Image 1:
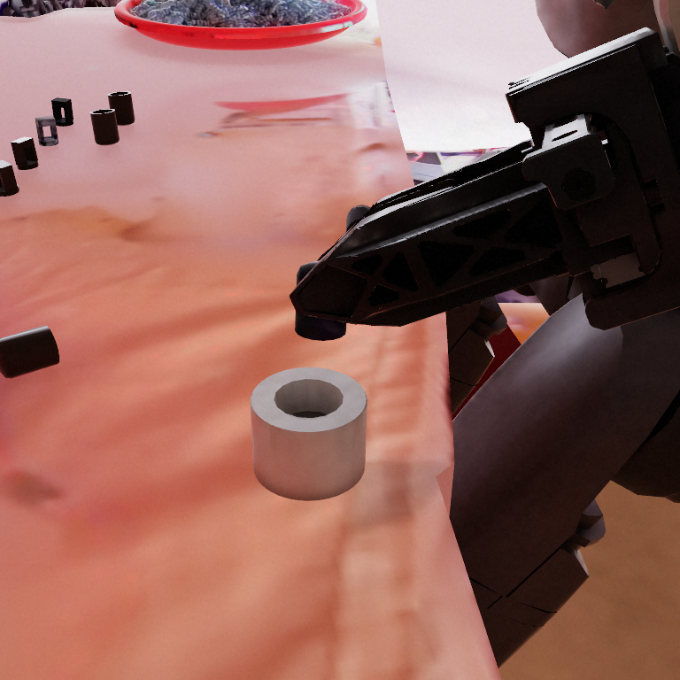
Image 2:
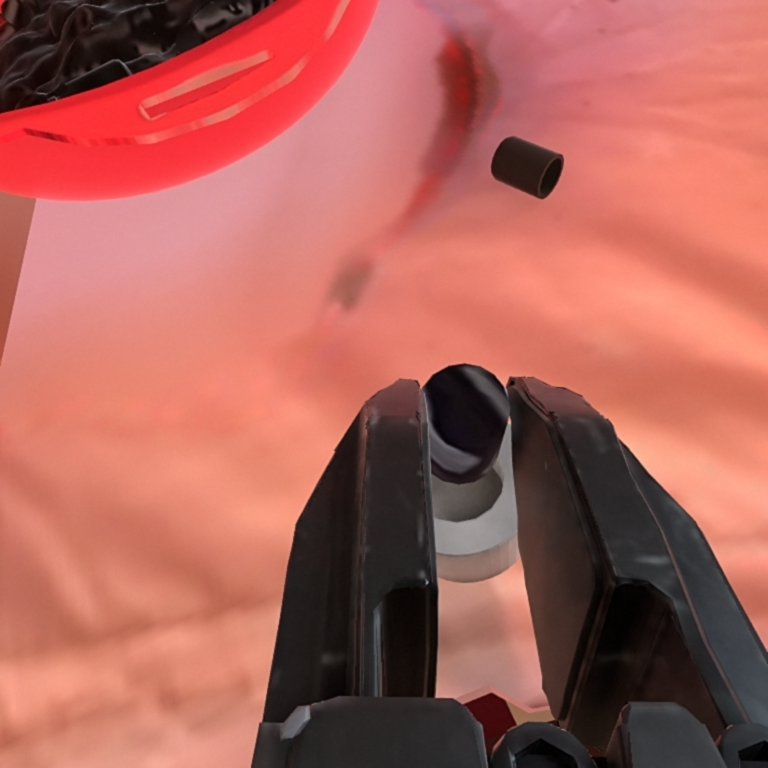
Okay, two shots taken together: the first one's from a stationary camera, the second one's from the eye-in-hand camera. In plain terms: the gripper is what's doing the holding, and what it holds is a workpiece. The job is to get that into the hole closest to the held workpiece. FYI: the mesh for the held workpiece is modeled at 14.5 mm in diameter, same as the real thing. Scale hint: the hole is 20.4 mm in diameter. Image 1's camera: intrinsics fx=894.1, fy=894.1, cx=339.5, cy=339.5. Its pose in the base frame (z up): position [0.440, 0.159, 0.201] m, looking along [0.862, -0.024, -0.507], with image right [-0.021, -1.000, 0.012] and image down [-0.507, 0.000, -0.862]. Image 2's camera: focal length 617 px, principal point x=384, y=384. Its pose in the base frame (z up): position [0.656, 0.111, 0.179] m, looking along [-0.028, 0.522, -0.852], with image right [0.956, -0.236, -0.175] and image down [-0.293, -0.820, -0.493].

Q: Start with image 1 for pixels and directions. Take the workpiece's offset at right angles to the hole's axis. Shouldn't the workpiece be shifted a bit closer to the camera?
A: Yes
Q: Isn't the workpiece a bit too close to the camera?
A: No
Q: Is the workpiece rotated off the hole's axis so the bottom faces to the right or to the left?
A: left
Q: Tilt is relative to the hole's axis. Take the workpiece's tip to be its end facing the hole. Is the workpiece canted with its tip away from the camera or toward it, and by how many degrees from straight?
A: Tip toward the camera, 7°
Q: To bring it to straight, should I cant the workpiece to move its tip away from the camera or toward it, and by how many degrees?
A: Tip away from the camera, 7°
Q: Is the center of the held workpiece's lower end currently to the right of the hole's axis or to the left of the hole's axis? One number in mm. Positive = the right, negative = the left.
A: 3
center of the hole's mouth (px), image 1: x=308, y=397
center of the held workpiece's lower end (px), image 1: x=320, y=330
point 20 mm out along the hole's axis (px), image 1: x=308, y=340
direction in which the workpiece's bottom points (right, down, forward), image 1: [-0.05, 0.92, 0.40]
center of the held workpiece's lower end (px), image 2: x=458, y=446
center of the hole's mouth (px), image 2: x=456, y=475
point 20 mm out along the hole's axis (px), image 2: x=448, y=437
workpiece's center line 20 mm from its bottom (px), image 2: x=465, y=394
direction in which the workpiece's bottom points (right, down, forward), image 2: [0.05, 0.49, 0.87]
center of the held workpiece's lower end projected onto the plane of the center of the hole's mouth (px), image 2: x=465, y=489
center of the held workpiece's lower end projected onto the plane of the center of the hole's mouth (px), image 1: x=320, y=395
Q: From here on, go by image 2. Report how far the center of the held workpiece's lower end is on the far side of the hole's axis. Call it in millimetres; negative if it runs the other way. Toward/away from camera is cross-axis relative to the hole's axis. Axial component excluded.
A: -3
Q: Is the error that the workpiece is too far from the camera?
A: No
